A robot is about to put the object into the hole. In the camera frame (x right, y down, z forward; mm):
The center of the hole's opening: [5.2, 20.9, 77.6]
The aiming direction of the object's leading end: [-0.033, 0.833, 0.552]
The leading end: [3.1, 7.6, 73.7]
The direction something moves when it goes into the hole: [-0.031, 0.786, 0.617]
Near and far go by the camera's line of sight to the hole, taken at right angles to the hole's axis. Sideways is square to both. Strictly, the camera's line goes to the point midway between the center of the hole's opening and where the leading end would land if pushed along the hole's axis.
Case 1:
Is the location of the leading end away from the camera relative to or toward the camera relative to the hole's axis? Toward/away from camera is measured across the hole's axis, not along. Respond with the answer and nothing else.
away

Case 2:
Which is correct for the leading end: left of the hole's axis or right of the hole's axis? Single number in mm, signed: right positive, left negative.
-3.1

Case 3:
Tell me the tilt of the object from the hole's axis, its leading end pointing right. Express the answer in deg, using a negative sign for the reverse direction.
0.4

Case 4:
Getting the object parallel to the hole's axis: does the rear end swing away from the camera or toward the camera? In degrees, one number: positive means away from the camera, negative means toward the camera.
-4.6
